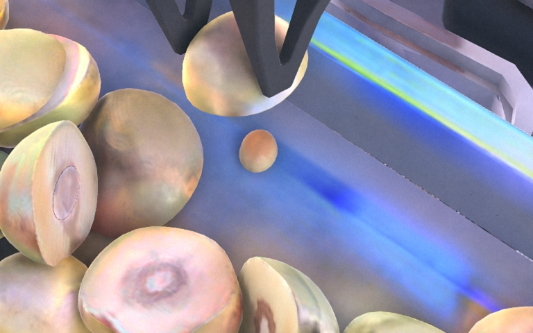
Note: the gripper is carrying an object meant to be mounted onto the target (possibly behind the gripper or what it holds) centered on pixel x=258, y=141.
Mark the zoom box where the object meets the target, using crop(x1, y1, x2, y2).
crop(140, 0, 370, 230)
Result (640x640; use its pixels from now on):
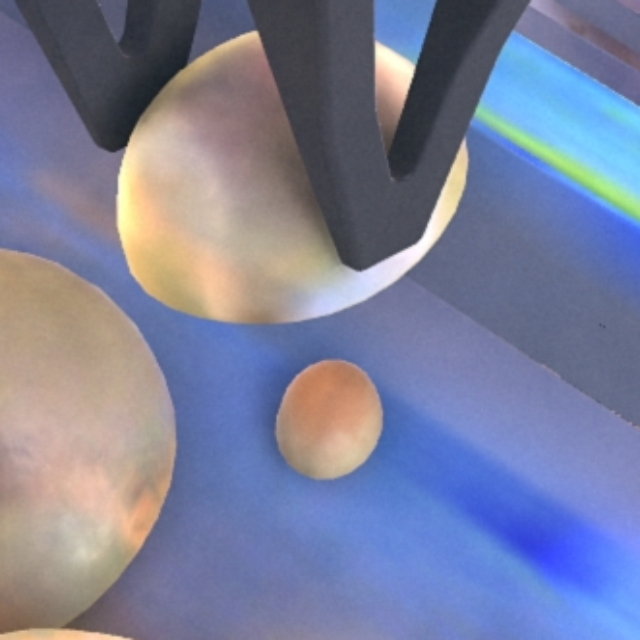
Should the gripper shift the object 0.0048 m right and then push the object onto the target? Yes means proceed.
No. Tilt the object's rear end 14 deg right and 6 deg to the near side, pivoting on its bottom. Then make that move, and push it straight on.
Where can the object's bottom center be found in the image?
(294, 197)
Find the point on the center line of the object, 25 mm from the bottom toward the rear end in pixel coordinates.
(252, 82)
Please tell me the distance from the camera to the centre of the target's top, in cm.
63.7 cm
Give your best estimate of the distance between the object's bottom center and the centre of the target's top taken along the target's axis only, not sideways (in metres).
0.0523 m
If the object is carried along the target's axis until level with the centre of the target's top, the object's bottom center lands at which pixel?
(300, 401)
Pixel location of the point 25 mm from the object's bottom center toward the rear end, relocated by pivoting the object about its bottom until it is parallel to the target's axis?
(291, 90)
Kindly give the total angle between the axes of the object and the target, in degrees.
15 deg
